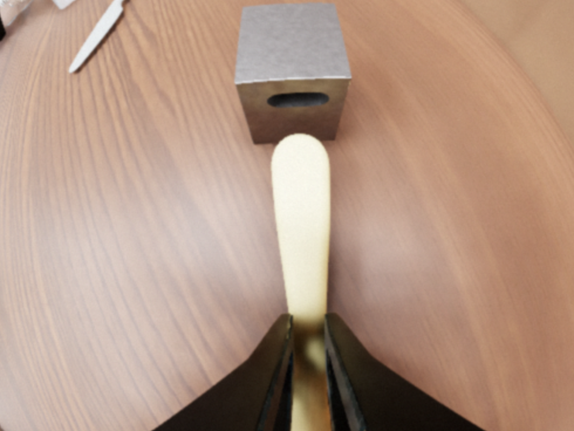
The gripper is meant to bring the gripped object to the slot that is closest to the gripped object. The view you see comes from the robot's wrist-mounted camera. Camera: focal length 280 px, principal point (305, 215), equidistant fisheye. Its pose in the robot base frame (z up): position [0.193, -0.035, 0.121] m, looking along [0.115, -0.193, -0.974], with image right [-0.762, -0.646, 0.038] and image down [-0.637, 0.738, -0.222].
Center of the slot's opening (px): (298, 99)
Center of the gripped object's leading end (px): (298, 135)
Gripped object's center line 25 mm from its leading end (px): (302, 195)
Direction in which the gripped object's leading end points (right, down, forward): [-0.06, -0.98, 0.16]
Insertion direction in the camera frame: [-0.07, -0.97, 0.22]
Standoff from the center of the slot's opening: 0.0082 m
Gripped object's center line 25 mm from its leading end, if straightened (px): (302, 194)
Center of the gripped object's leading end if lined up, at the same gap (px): (299, 117)
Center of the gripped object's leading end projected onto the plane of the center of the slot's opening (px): (297, 118)
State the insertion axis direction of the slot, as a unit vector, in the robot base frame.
[0.70, -0.72, 0.00]
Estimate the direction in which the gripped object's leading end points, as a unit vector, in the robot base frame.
[0.69, -0.72, 0.06]
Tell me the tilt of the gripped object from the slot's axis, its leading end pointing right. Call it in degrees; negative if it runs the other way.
0.7
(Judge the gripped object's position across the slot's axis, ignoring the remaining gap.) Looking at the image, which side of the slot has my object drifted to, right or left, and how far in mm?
Left, 0.8 mm
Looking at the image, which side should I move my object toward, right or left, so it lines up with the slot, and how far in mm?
Right, 0.8 mm
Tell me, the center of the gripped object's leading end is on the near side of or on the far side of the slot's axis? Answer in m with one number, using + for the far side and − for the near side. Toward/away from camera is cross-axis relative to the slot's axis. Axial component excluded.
0.0129
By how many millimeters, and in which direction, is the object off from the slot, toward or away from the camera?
12.9 mm away from the camera
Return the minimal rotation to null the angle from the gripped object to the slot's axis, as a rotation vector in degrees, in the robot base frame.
[2, 2, 1]
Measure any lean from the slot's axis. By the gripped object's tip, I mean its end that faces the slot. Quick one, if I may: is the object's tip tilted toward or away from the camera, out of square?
Toward
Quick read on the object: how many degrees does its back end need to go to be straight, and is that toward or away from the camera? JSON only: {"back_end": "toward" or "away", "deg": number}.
{"back_end": "toward", "deg": 3.2}
